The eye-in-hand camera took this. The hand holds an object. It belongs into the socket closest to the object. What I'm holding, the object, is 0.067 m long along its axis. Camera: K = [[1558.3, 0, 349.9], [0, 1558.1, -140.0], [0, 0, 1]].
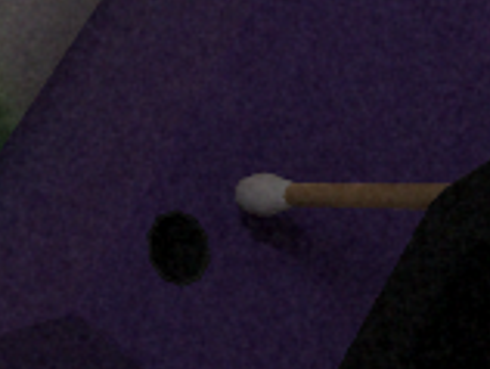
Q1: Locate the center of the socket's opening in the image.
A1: (178, 247)
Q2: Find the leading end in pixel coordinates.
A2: (242, 194)
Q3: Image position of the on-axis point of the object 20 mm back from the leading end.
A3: (353, 196)
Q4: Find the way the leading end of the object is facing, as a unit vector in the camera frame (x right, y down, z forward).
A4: [-0.56, 0.16, 0.81]
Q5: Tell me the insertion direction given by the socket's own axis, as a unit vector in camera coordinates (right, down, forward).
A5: [-0.63, 0.36, 0.69]
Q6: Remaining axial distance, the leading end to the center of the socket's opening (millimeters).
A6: 5 mm
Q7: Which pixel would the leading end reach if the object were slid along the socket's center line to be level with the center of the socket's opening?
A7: (214, 204)
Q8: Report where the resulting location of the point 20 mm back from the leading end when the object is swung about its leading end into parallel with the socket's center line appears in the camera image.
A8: (369, 148)
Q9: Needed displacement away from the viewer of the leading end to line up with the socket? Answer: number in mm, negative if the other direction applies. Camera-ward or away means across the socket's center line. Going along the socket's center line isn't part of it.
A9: -6
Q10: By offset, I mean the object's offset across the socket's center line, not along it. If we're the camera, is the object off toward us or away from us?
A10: away from us
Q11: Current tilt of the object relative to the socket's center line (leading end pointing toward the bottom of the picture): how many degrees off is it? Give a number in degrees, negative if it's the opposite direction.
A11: -10
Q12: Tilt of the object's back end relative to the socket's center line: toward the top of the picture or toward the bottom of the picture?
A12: Down
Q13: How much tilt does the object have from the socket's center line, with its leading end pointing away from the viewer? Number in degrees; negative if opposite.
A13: 9
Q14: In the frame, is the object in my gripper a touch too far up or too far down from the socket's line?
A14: up
